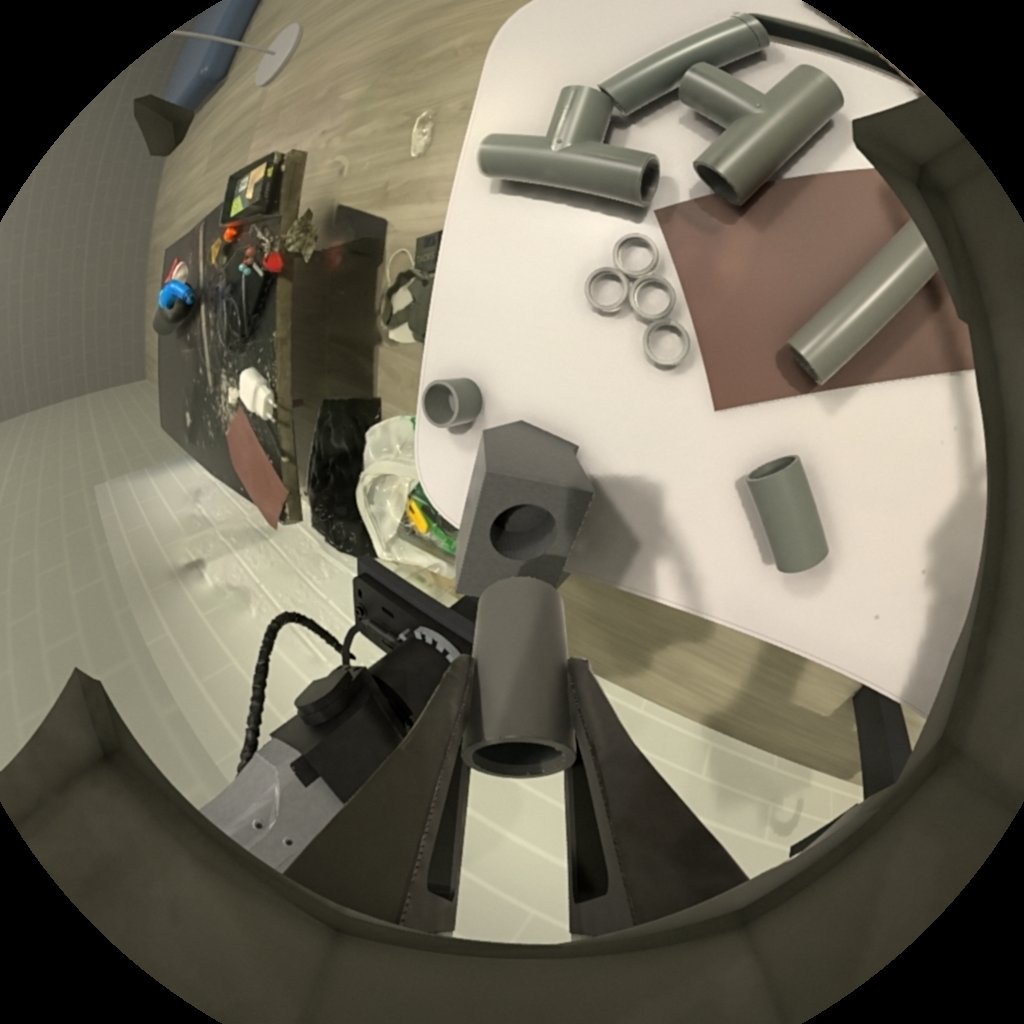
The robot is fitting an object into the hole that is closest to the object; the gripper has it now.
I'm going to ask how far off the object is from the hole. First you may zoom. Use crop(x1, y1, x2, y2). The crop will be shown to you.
crop(330, 420, 730, 820)
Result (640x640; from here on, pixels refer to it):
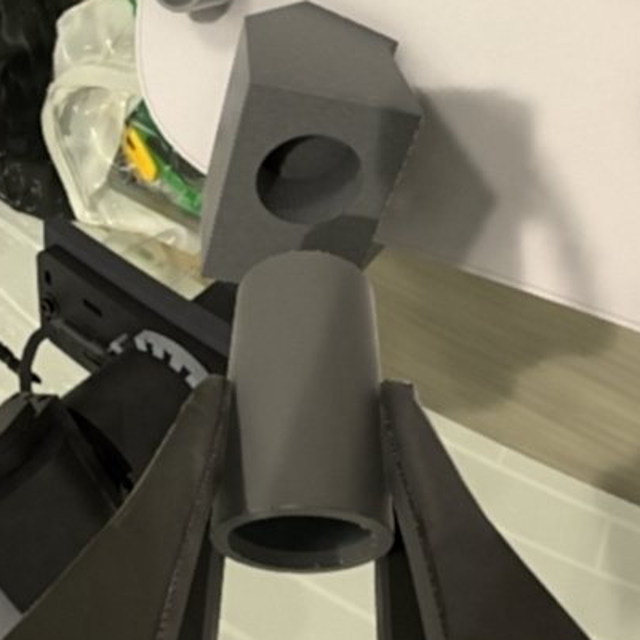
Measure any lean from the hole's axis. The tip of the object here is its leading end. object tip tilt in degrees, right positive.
7
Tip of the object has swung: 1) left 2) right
2
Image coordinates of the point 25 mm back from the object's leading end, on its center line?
[304, 406]
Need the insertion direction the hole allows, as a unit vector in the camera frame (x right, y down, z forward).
[-0.09, -0.53, 0.84]
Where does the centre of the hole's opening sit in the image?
[310, 181]
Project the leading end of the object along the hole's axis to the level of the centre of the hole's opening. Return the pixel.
[284, 167]
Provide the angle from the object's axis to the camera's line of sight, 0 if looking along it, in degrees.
46
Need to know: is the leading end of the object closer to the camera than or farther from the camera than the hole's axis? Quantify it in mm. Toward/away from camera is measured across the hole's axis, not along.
5.7 mm closer
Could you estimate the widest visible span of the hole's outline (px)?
110
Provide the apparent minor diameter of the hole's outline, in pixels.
88
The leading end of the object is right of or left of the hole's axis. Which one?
Left
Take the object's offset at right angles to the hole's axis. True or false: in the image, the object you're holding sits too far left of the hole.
True
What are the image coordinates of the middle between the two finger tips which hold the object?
[304, 402]
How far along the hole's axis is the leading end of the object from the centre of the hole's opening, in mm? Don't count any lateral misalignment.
45.6 mm
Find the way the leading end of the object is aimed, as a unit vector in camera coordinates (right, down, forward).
[0.02, -0.54, 0.84]
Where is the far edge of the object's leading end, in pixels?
[314, 342]
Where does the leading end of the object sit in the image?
[305, 299]
